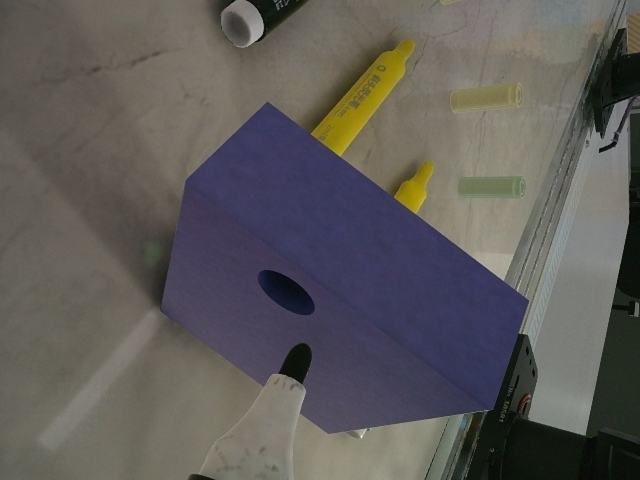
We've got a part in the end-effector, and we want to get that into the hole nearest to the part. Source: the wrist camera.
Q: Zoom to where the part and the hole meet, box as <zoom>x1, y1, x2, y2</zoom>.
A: <zoom>130, 130, 480, 480</zoom>
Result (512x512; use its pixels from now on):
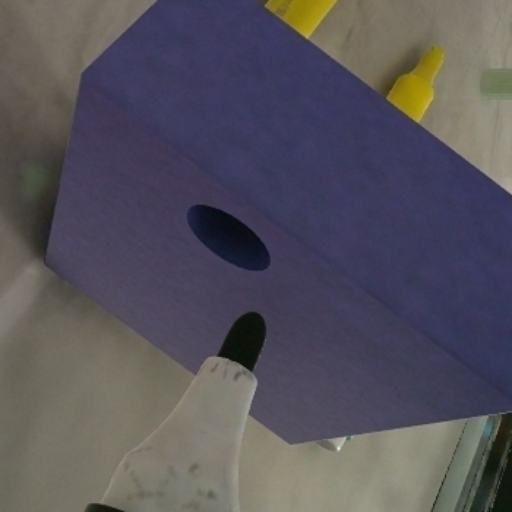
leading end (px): [257, 313]
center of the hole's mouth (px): [227, 238]
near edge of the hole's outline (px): [238, 219]
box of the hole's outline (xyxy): [186, 204, 270, 270]
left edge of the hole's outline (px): [187, 211]
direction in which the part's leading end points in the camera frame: [0.36, -0.72, 0.59]
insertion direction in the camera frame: [0.49, -0.69, 0.53]
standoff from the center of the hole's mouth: 8 mm
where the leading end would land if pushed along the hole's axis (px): [289, 262]
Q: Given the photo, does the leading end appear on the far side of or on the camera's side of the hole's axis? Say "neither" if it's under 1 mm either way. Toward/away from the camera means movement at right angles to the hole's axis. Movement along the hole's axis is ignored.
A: camera's side
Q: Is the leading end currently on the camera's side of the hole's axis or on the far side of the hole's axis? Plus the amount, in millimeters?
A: 5 mm to the camera's side
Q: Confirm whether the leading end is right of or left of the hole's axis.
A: right
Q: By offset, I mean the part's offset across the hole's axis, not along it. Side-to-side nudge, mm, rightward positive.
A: -8 mm
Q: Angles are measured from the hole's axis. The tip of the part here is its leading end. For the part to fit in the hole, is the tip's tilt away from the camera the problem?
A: Yes
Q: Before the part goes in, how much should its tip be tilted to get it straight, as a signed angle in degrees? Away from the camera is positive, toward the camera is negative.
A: -4°
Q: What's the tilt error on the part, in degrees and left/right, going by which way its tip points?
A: 7° left
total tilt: 8 degrees
